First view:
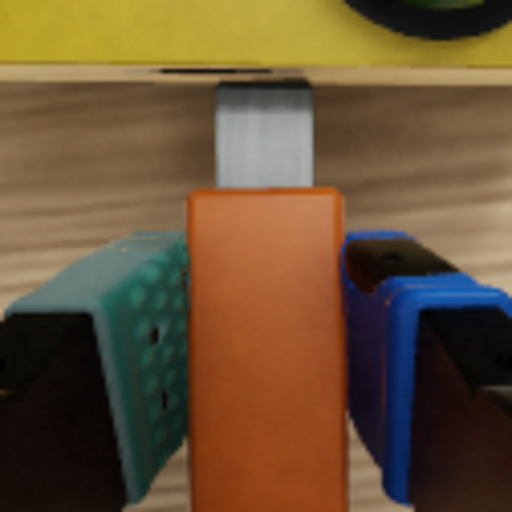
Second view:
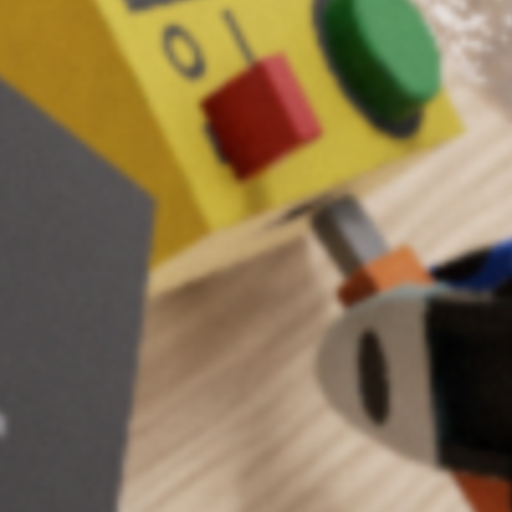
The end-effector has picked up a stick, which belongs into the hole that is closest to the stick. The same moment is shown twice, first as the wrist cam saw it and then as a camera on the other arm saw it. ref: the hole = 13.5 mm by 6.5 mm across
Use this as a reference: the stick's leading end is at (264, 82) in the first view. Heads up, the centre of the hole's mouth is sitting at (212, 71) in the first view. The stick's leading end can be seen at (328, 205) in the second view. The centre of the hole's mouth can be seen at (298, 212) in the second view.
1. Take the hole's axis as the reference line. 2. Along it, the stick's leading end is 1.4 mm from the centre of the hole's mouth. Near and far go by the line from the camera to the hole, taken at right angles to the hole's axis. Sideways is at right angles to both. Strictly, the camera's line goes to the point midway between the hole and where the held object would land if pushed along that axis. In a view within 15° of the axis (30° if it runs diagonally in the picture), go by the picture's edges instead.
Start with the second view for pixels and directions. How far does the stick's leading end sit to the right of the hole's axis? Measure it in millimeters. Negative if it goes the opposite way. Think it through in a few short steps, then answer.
Leading end at (328, 205), hole at (298, 212)
Gap along the axis ≈ 1.4 mm
Pushed straight in, it lands at (324, 199)
Its miss has a component of 29.9 px to the right
Scale that way ≈ 5.15 px/mm
Offset = 29.9 / 5.15 = 5.8 mm
=> 5.8
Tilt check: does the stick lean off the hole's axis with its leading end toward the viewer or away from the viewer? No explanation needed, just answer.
Away
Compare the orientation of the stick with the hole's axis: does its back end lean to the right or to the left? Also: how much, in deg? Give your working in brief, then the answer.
Leading end at (328, 205)
10 mm back along its center line: (358, 249)
If it were straight, that would be at (351, 254)
The difference has a component of 8.1 px to the right
At about 5.15 px/mm, that's 8.1 / 5.15 = 1.6 mm
Its back end leans asin(1.6 / 10) = 9° that way, so its leading end points to the left
=> 9 deg right
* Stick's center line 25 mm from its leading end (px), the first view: (267, 275)
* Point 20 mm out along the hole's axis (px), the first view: (214, 222)
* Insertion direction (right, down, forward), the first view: [0.01, -0.99, -0.15]
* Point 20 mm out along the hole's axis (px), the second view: (344, 310)
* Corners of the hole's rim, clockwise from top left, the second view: (265, 228), (294, 210), (330, 195), (301, 214)
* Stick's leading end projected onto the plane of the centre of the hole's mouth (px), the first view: (264, 71)
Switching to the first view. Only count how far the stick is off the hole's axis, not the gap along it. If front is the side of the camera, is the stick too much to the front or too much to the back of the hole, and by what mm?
Too much to the front, 3.1 mm.
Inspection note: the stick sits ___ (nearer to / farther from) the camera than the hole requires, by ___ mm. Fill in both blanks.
Nearer to, 3.1 mm
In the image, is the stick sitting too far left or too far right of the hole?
Right
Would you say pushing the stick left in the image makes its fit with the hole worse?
No
